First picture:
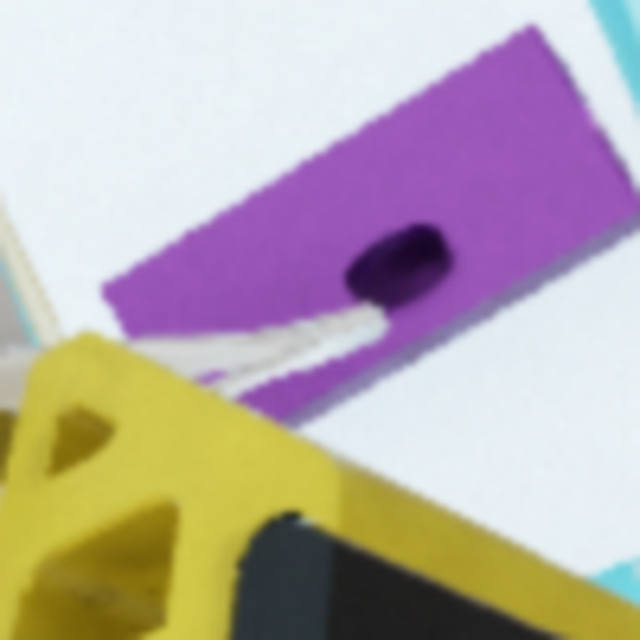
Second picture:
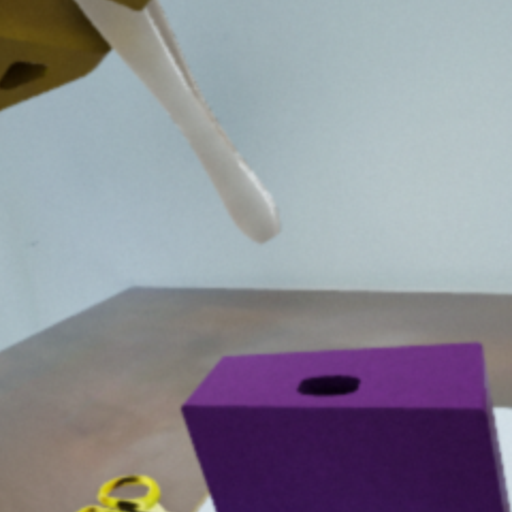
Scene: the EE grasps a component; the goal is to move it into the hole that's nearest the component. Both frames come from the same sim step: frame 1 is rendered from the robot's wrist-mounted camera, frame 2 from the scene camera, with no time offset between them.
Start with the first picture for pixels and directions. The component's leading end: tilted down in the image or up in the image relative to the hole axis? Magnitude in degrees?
7° up
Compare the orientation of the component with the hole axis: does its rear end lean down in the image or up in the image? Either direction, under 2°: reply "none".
down
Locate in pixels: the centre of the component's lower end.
(368, 325)
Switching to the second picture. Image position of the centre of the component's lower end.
(270, 238)
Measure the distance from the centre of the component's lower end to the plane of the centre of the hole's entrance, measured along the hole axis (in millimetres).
26.2
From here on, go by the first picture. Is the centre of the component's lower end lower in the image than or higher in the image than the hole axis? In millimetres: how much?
4.6 mm lower
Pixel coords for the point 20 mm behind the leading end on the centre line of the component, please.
(237, 365)
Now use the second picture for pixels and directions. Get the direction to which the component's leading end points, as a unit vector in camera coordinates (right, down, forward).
[0.53, 0.85, -0.01]
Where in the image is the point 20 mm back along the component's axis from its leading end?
(194, 118)
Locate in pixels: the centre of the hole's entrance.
(327, 385)
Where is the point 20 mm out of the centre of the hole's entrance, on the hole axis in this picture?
(297, 268)
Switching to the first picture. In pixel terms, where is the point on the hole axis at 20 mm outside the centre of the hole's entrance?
(363, 267)
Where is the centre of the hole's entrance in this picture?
(399, 269)
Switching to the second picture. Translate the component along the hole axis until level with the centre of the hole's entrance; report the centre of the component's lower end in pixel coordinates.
(314, 401)
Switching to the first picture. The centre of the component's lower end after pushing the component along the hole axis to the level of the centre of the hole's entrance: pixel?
(415, 320)
